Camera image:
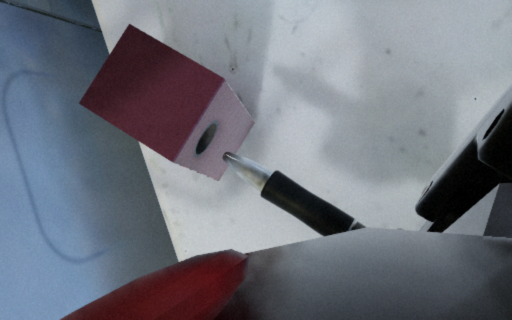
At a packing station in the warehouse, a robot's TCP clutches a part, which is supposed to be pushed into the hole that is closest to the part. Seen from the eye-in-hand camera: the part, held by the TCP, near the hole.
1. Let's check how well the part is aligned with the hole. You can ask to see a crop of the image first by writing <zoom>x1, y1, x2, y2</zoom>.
<zoom>110, 30, 320, 240</zoom>
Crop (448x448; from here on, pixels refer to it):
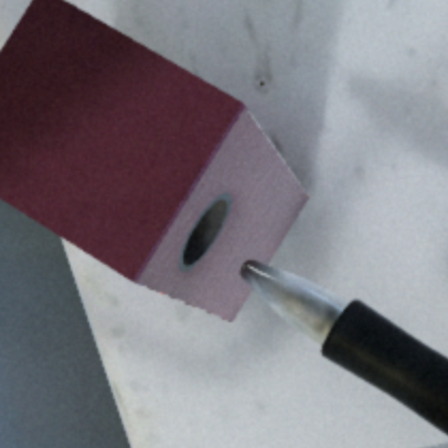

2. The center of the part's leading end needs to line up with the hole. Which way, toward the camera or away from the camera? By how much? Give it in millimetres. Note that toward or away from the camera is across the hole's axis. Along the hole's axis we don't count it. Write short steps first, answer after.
Leading end at [243, 266], hole at [205, 232]
Gap along the axis ≈ 11.3 mm
Pushed straight in, it lands at [189, 233]
Its miss has a component of 13.7 px toward the camera
Scale that way ≈ 1.72 px/mm
Offset = 13.7 / 1.72 = 8.0 mm
=> Away, 8.0 mm

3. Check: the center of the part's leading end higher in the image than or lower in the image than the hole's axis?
Lower

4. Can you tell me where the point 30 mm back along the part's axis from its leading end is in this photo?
[394, 360]

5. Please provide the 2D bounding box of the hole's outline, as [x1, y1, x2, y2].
[183, 199, 227, 265]

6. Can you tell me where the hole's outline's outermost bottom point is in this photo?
[185, 265]

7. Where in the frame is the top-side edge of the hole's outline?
[225, 200]

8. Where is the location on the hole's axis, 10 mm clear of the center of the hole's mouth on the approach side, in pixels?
[251, 261]

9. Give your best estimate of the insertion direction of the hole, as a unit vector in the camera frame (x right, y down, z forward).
[-0.84, -0.51, 0.19]

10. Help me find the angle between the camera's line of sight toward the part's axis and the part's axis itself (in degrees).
76°

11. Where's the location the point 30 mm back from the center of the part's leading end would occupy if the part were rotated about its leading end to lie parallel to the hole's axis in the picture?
[394, 358]

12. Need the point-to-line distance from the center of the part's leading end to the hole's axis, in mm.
8.1 mm
